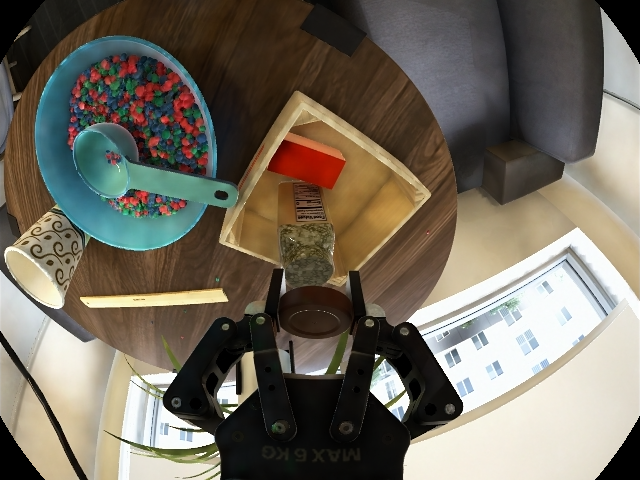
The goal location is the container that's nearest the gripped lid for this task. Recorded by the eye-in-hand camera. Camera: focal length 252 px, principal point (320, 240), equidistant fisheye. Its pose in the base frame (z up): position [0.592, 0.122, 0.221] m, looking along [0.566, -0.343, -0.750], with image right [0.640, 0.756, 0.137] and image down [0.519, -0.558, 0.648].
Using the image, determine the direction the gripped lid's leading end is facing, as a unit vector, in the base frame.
[0.10, 0.13, -0.99]

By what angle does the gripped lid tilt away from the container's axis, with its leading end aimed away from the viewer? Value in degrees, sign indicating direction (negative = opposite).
0

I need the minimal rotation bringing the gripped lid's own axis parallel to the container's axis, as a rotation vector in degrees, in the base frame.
[-8, 6, 0]

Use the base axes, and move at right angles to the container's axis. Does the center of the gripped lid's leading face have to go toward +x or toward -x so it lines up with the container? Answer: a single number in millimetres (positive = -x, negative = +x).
-1.0

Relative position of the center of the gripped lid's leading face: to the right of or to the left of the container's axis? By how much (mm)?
right, 0.8 mm

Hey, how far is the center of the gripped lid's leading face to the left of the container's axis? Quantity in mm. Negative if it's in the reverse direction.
-0.8

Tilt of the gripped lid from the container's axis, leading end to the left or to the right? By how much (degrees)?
right, 10°
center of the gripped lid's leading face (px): (315, 307)
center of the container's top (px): (309, 274)
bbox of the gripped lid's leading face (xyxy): [278, 284, 351, 324]
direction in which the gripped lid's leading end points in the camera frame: [0.03, -0.66, 0.75]
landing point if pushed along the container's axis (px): (309, 273)
